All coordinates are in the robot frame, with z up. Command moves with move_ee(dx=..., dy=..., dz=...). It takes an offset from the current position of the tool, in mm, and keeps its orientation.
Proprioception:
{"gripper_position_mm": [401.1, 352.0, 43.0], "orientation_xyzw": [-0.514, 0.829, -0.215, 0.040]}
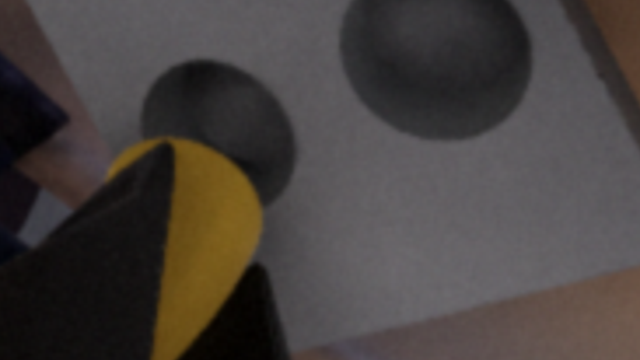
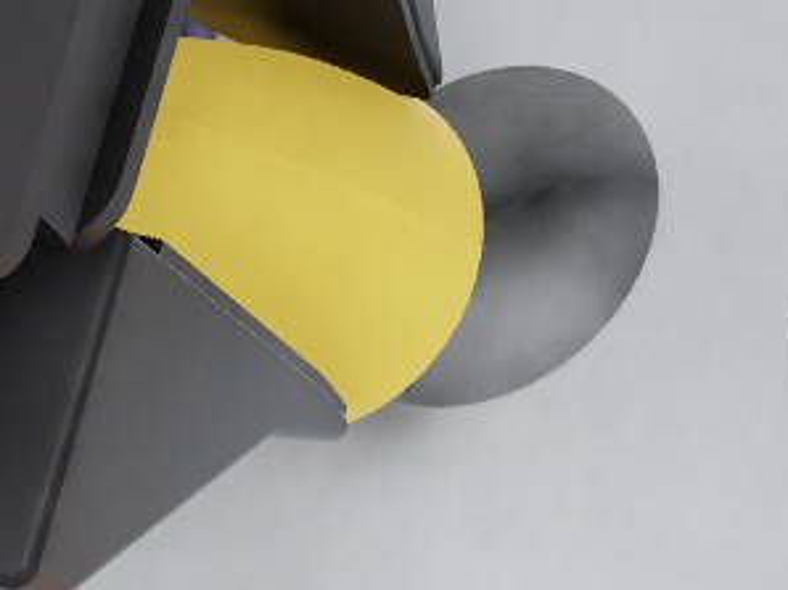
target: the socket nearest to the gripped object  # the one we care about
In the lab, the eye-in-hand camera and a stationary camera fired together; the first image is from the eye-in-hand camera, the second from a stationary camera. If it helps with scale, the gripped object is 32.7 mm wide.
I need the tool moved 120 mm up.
move_ee(dx=0.0, dy=0.0, dz=120.0)
